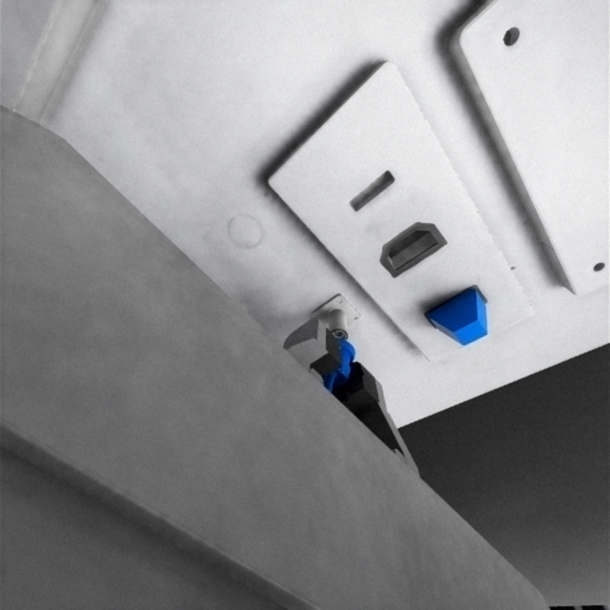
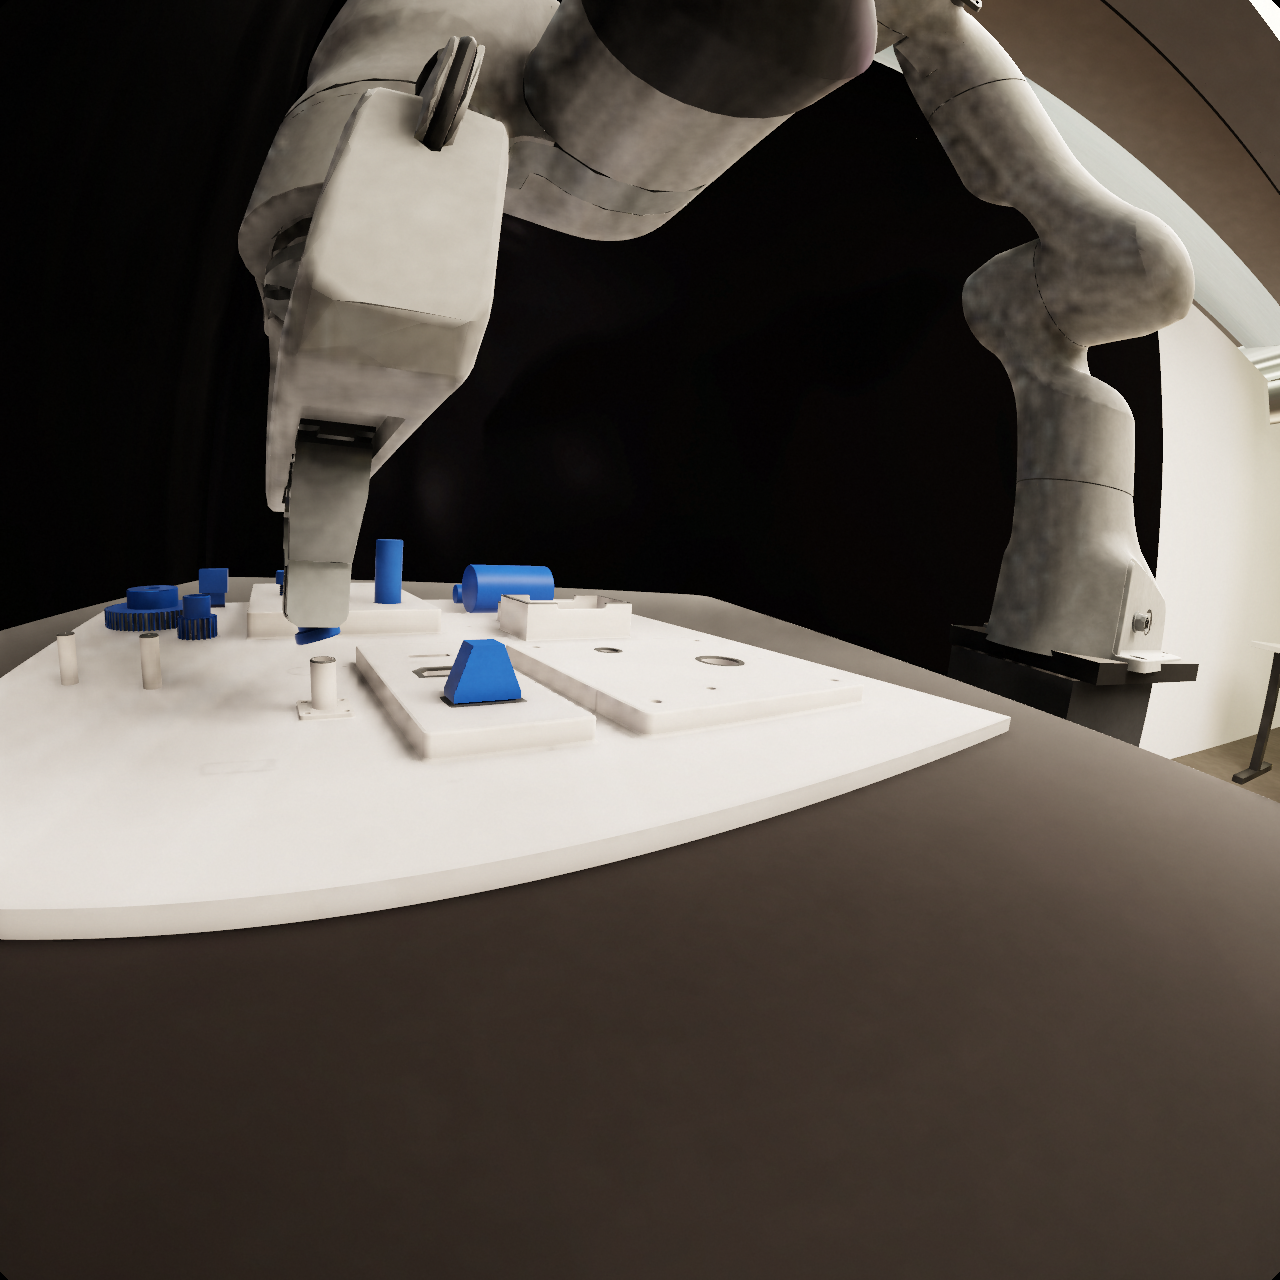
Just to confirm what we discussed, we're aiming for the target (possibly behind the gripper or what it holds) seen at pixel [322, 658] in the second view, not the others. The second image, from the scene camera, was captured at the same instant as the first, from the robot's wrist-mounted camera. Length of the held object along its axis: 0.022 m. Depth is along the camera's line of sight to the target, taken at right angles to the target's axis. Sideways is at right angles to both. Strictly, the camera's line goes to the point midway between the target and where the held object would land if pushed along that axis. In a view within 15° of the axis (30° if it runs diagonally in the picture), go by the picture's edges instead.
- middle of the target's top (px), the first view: (338, 336)
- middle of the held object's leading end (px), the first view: (338, 349)
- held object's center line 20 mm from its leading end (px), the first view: (327, 387)
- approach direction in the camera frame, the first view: [0.04, -0.58, 0.81]
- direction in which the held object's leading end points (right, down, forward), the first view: [0.30, -0.61, 0.74]
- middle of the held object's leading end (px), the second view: (318, 639)
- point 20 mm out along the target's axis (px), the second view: (322, 593)
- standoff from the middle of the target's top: 6.3 mm
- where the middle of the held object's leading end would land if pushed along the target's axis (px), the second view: (319, 659)
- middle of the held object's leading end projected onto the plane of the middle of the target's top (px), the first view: (337, 339)
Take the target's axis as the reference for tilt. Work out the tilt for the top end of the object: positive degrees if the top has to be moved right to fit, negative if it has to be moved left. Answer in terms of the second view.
+14.2°
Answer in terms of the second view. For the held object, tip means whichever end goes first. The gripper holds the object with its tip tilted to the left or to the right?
The tip is tilted to the right.
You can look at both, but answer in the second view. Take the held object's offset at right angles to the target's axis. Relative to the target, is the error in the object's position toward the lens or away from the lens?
Toward the lens
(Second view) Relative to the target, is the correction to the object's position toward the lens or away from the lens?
Away from the lens
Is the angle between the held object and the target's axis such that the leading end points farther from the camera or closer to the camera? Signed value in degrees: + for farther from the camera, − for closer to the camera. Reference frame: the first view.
-2.3
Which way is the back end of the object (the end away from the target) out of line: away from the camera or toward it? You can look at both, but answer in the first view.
Away from the camera
